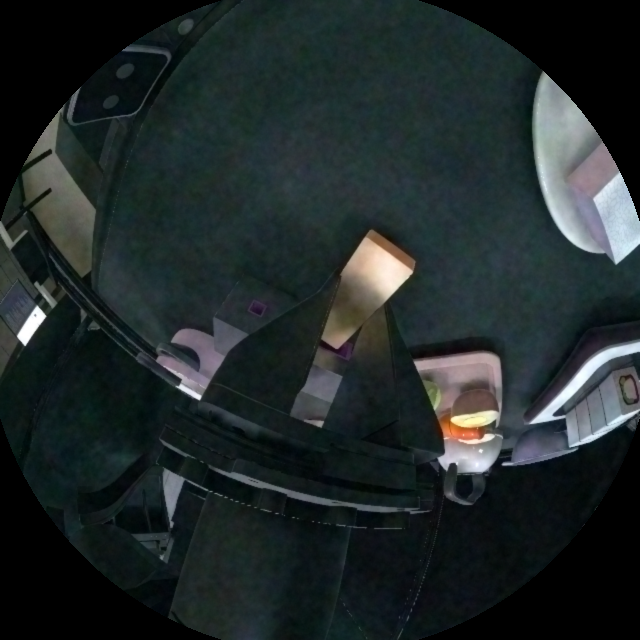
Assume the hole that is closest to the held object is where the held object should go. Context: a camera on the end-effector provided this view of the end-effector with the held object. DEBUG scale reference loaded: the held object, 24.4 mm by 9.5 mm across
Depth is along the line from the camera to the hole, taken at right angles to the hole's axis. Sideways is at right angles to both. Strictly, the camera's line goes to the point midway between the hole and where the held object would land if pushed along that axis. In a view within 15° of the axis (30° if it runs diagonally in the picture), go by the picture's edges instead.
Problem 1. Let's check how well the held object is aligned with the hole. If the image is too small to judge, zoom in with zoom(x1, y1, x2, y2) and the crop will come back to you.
zoom(260, 230, 420, 390)
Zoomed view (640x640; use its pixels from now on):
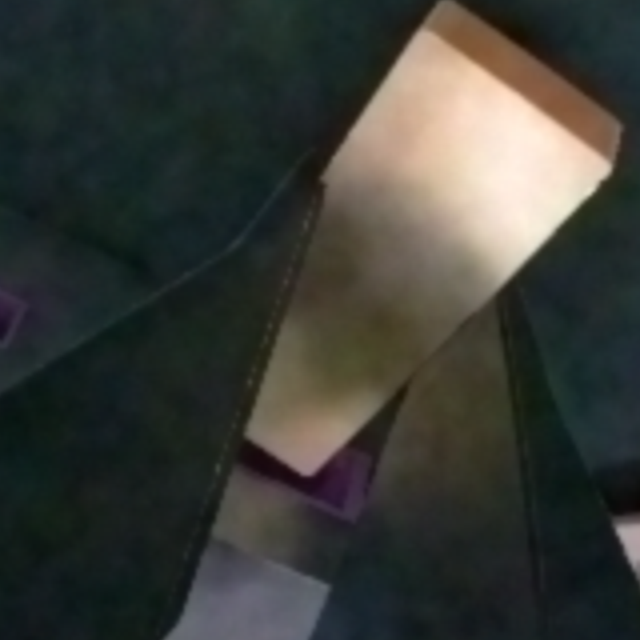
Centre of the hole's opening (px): [280, 451]
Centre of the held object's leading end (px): [256, 415]
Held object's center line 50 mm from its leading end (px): [413, 222]
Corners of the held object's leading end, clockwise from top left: [206, 353], [329, 436], [307, 479], [179, 393]
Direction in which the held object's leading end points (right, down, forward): [-0.36, 0.51, 0.78]
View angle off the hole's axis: 36.2 degrees
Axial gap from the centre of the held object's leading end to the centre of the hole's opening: 1 mm
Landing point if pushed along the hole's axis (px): [254, 417]
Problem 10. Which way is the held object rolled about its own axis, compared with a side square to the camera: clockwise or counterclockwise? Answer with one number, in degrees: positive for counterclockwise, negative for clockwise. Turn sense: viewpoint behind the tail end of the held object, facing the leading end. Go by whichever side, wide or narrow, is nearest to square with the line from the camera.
+6.6
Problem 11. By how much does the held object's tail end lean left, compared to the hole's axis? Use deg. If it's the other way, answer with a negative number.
+1.1
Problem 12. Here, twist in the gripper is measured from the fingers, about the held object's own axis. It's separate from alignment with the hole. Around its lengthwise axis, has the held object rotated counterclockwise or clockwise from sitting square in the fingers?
Clockwise
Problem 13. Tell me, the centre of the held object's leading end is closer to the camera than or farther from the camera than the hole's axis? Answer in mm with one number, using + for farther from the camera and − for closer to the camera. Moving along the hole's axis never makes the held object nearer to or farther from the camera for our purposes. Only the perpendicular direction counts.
+1
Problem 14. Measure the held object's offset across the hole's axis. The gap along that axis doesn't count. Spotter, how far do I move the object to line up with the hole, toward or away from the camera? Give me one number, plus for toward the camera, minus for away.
+1 mm
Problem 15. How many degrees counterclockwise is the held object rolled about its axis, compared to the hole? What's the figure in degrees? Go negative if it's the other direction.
-11.4
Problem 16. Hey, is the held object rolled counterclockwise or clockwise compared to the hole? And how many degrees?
Clockwise, 11.4 degrees
